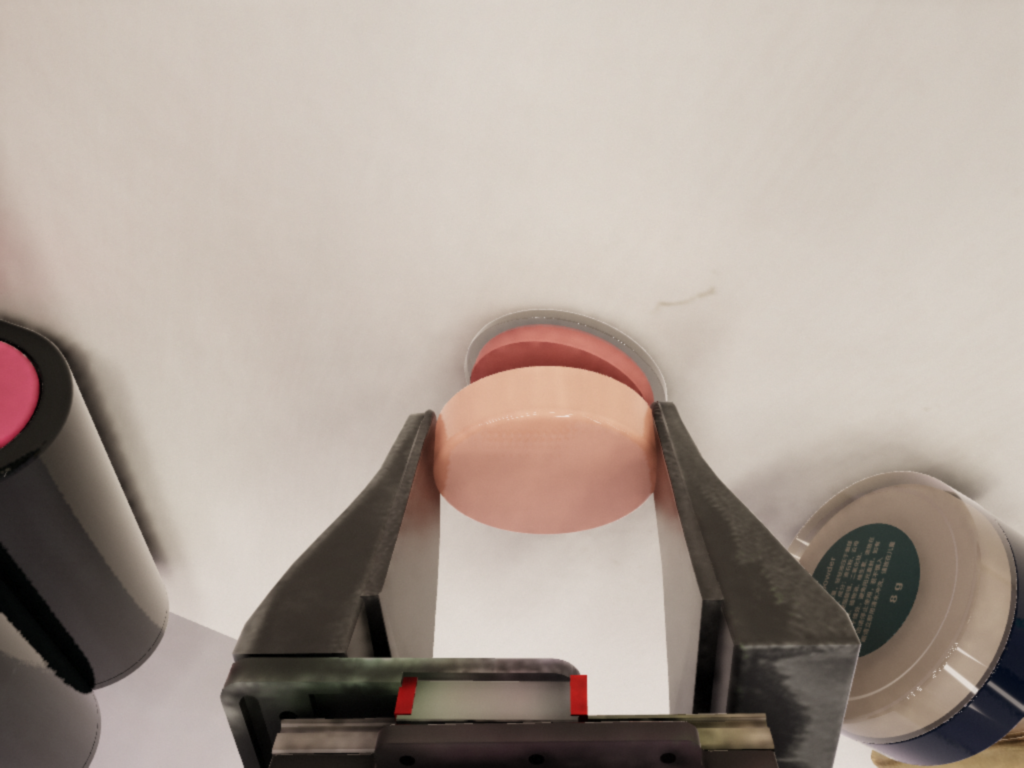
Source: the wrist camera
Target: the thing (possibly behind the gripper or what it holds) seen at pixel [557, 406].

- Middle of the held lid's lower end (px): (545,436)
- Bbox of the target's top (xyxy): [468, 342, 650, 462]
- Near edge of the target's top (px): (576,347)
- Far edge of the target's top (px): (541,456)
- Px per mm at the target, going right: 3.8
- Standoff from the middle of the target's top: 9.7 mm
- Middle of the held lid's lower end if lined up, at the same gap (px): (548,435)
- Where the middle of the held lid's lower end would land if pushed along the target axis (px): (555,407)
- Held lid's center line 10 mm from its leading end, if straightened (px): (535,467)
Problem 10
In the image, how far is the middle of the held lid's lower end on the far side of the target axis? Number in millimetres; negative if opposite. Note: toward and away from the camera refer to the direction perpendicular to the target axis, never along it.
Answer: 0.4
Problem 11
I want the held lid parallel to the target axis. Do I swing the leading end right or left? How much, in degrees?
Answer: Right, 15°
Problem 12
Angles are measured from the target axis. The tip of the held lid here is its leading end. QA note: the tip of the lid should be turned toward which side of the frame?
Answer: Right
